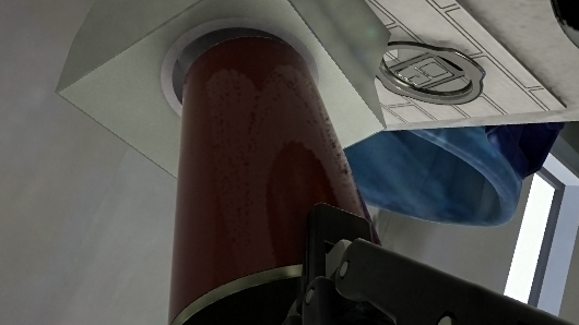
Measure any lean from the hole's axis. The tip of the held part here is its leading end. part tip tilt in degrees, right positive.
-5.2
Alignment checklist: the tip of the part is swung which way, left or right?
left
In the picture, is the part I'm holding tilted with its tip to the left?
Yes
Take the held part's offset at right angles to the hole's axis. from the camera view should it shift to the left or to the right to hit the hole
to the left
